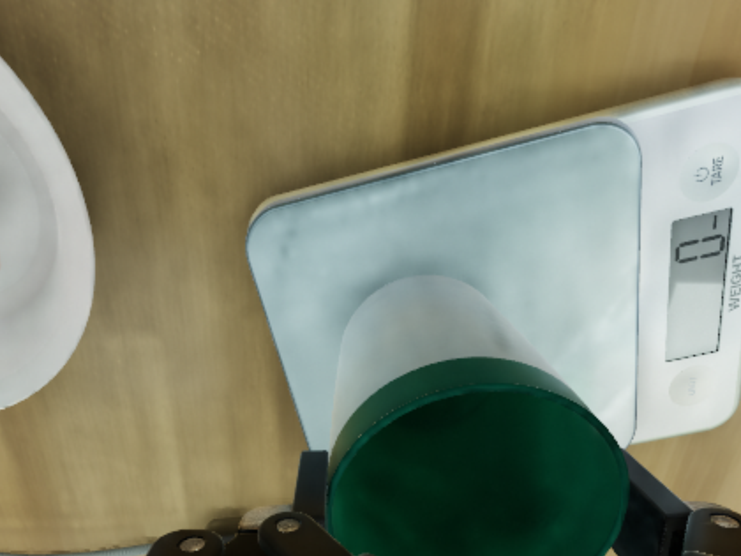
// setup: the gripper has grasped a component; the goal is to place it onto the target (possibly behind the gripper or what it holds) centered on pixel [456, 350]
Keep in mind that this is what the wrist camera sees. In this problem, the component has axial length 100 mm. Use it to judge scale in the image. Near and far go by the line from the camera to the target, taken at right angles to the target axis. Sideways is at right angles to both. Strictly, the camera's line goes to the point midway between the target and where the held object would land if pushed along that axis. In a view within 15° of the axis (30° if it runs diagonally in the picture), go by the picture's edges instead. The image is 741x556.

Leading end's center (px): (421, 352)
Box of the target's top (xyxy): [231, 108, 645, 514]
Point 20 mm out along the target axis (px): (465, 371)
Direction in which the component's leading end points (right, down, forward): [0.00, -0.49, 0.87]
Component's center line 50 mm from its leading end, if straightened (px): (440, 418)
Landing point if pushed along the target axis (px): (416, 337)
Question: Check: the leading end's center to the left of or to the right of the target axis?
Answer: Left
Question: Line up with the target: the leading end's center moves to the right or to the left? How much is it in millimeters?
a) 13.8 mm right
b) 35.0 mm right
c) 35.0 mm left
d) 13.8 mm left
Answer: a
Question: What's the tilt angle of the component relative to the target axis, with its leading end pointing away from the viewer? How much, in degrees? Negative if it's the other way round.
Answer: +0.5
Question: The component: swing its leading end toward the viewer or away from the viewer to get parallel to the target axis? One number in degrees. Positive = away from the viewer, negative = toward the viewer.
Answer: -0.5
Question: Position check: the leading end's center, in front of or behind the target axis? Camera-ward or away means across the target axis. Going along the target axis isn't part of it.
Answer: In front
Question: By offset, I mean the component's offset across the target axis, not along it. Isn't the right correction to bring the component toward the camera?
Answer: No
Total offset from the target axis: 18.2 mm
